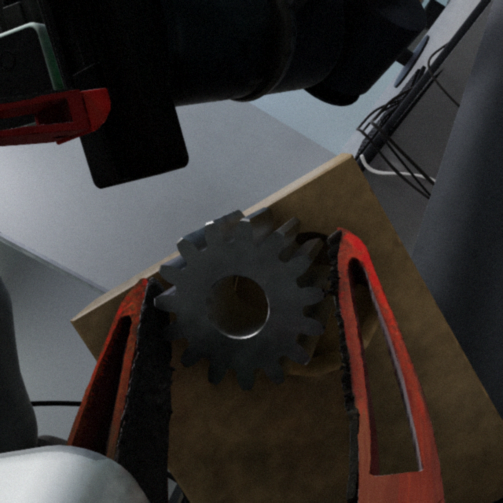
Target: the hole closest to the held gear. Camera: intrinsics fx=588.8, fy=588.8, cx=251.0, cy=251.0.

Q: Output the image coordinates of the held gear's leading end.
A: (259, 283)

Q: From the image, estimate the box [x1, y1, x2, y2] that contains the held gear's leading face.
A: [187, 207, 335, 354]

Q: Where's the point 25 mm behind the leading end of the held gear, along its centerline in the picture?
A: (237, 307)

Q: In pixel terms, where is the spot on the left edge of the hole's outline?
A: (231, 304)

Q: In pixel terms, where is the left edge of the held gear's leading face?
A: (187, 279)

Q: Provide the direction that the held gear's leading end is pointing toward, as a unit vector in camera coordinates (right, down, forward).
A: [0.23, -0.18, 0.96]

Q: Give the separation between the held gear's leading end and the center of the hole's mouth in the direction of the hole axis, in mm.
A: 5.6 mm

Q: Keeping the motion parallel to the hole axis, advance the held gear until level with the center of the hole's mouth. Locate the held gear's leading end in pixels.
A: (260, 278)

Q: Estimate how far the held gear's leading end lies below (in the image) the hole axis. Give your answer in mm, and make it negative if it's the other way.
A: -7.9

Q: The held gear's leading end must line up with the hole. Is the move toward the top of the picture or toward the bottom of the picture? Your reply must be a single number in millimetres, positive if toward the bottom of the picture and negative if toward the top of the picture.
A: 7.9

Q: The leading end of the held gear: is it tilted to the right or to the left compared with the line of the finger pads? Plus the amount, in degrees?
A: 0 degrees

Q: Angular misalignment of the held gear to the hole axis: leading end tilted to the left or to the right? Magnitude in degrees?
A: Right, 11 degrees

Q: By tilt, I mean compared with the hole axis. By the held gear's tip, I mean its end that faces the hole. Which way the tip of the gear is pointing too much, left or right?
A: It points too much to the right.

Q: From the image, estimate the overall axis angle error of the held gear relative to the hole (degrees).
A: 11 degrees
